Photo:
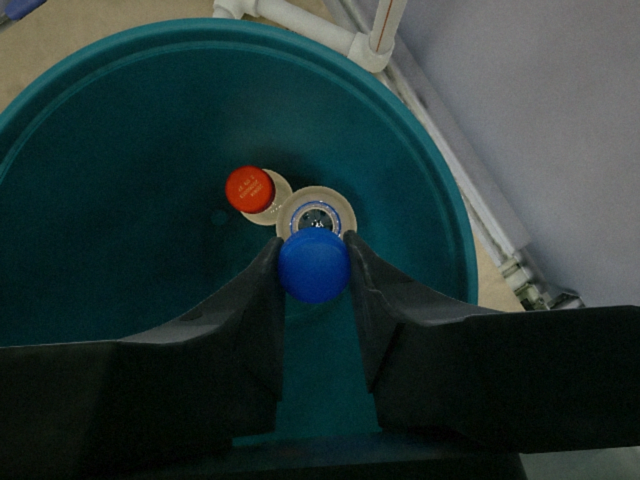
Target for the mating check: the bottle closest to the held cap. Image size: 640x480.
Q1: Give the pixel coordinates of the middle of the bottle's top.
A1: (315, 226)
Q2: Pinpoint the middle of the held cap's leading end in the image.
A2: (314, 260)
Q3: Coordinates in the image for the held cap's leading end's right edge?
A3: (348, 260)
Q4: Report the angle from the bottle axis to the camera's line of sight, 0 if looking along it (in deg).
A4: 1 degree
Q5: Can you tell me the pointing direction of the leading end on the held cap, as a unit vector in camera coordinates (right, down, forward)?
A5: [-0.04, -0.27, 0.96]
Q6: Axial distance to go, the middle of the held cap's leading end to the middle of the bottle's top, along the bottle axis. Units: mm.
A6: Unclear when looking along the axis: about 34 to 53 mm. A side view would settle it.
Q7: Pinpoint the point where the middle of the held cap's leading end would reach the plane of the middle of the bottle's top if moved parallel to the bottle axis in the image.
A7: (315, 253)
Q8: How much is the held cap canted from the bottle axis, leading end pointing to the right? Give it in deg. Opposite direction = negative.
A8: -2
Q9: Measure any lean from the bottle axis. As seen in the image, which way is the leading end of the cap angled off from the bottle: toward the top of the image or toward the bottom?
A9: top
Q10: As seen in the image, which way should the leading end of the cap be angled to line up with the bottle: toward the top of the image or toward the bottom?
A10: bottom
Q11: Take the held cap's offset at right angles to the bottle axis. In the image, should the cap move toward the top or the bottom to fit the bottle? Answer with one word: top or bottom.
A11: top
